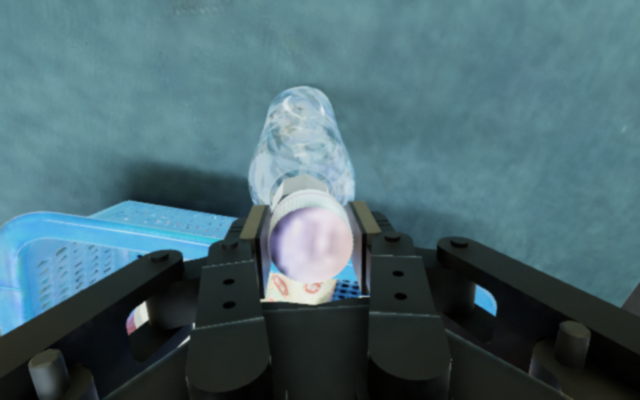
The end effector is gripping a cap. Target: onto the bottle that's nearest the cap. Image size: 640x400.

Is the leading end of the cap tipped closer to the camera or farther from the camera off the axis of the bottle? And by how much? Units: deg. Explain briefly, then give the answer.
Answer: If it were straight, the cap would be seen about 30° from end-on
It's seen about 22° from end-on
Its back end leans 30 - 22 = 8° closer to the camera, so its leading end points farther from the camera
=> Farther, 8°

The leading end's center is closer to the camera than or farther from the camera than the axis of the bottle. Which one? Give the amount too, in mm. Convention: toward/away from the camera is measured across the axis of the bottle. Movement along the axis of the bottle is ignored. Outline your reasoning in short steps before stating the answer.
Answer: Leading end at [309, 226], bottle at [302, 218]
Gap along the axis ≈ 3.7 mm
Pushed straight on, it lands at [309, 222]
Its miss has a component of 3.8 px farther from the camera
Scale that way ≈ 2.06 px/mm
Offset = 3.8 / 2.06 = 1.8 mm
=> Farther, 1.8 mm

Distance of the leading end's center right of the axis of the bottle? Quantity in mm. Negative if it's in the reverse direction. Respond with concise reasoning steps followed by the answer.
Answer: Leading end at [309, 226], bottle at [302, 218]
Gap along the axis ≈ 3.7 mm
Pushed straight on, it lands at [309, 222]
Its miss has a component of 6.7 px right
Scale that way ≈ 2.37 px/mm
Offset = 6.7 / 2.37 = 2.8 mm
=> 2.8
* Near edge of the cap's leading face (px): [308, 189]
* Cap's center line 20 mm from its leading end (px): [310, 246]
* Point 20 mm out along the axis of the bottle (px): [303, 244]
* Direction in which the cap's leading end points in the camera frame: [-0.05, -0.30, 0.95]
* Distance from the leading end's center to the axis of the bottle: 3.4 mm
